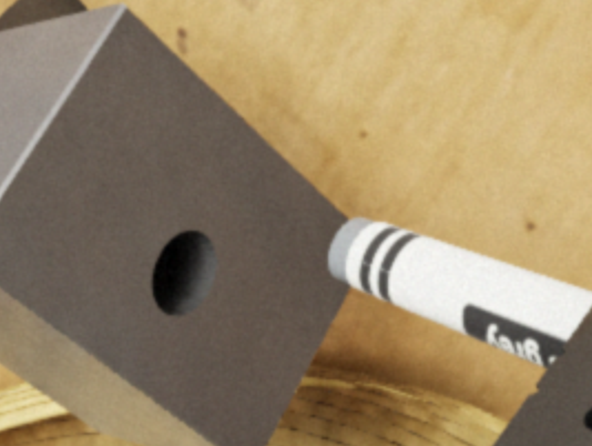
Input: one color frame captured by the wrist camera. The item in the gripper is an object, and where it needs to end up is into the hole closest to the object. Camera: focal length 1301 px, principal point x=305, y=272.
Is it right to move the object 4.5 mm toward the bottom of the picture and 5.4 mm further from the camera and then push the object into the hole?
No. That move goes the wrong way. Tilt the object's tail end 11° toward the top of the picture and 6° further from the camera, pivoting on its leading end. Move the object 4.5 mm toward the bottom of the picture and 5.4 mm nearer to the camera. Then guide it straight in.
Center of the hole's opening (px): x=184, y=273
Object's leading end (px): x=347, y=247
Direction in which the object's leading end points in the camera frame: [-0.53, -0.22, 0.82]
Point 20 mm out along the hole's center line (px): x=274, y=279
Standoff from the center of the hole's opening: 27.4 mm
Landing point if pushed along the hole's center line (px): x=218, y=242
